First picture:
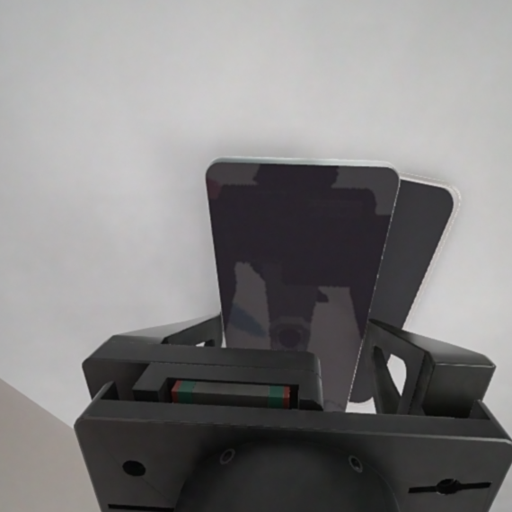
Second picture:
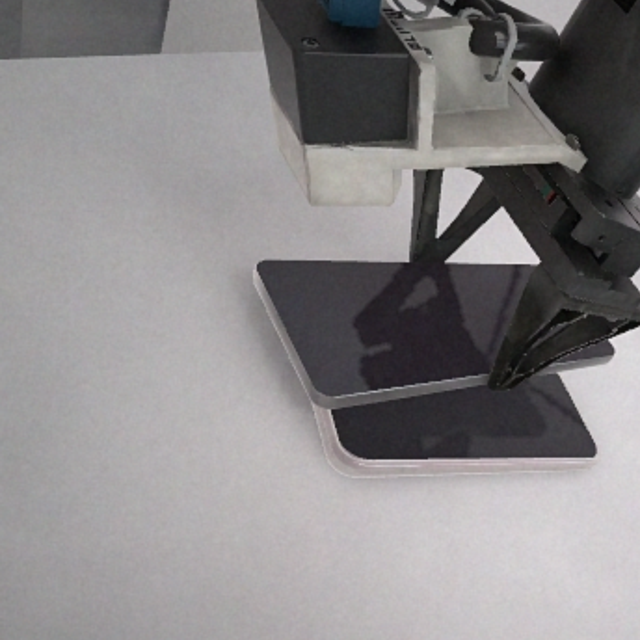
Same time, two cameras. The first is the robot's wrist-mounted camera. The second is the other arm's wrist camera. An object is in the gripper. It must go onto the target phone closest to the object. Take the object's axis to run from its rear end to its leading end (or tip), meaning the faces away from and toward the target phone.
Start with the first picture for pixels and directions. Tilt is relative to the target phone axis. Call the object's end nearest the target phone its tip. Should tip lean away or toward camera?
away
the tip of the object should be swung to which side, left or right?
left
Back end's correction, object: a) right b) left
a
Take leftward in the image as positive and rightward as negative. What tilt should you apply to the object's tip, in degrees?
2°
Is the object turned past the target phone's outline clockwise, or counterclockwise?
counterclockwise
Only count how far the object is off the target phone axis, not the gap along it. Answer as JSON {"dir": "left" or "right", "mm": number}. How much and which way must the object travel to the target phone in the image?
{"dir": "right", "mm": 32.7}
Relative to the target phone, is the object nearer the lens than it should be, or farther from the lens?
Nearer
